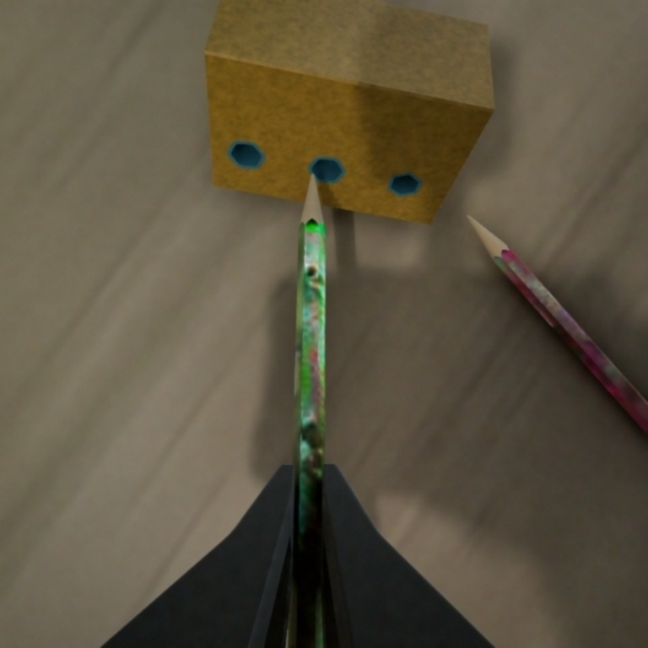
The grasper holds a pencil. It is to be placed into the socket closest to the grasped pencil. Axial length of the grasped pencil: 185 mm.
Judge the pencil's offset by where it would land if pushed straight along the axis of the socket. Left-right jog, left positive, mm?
-4.0 mm
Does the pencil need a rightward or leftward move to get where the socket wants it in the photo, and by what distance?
Rightward, 4.0 mm
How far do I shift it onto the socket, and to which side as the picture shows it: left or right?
4.0 mm to the right
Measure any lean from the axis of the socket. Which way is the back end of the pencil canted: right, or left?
It's canted right.
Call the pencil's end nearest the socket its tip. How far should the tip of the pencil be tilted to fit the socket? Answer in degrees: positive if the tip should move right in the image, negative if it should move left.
+6°
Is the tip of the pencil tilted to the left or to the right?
The tip is tilted to the left.
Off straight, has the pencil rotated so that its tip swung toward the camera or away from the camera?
Toward the camera
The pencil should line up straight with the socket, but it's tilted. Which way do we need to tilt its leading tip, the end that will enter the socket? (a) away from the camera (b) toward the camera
a
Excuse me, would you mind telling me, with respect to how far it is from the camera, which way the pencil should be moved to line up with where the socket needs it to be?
Farther from the camera
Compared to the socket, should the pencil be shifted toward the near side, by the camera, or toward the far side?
Toward the far side, 3.9 mm.
